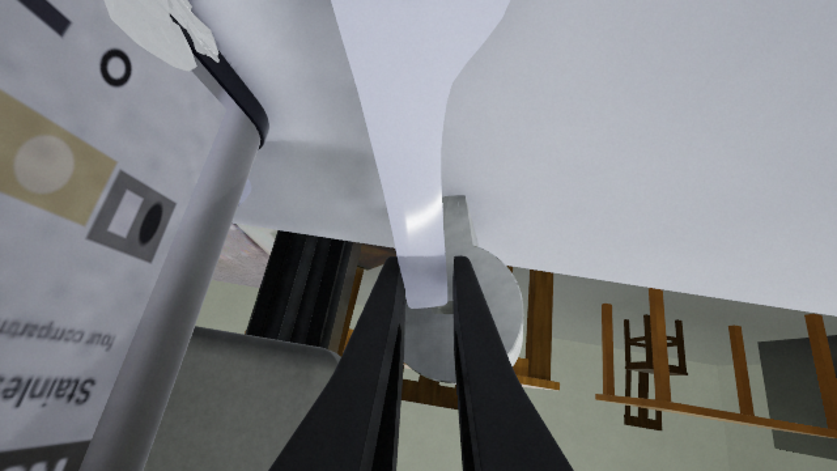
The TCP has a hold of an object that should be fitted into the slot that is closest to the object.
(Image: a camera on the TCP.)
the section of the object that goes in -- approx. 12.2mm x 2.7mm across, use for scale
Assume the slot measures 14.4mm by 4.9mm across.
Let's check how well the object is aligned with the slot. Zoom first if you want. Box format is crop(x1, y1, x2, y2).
crop(340, 210, 510, 380)
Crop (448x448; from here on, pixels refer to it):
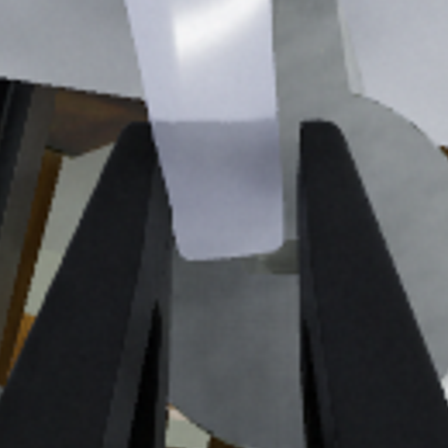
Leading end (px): (230, 251)
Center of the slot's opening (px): (291, 257)
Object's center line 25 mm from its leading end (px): (227, 174)
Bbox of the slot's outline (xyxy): [239, 239, 344, 275]
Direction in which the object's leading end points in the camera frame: [0.04, 0.46, 0.89]
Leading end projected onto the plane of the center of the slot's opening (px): (259, 279)
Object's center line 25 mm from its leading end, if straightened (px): (173, 195)
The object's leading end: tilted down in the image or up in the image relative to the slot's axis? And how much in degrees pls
4.2 degrees down
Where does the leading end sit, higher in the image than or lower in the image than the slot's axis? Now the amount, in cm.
0.27 cm lower
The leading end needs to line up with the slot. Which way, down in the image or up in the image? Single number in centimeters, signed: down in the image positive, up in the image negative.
-0.27
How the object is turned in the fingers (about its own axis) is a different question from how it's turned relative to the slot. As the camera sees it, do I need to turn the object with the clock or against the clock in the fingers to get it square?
with
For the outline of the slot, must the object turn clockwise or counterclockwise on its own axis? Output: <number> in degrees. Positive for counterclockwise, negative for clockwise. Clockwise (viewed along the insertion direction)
-9.0
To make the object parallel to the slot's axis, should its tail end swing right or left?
Left
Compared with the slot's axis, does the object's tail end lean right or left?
Right
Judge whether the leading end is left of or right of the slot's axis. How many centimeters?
0.45 cm left
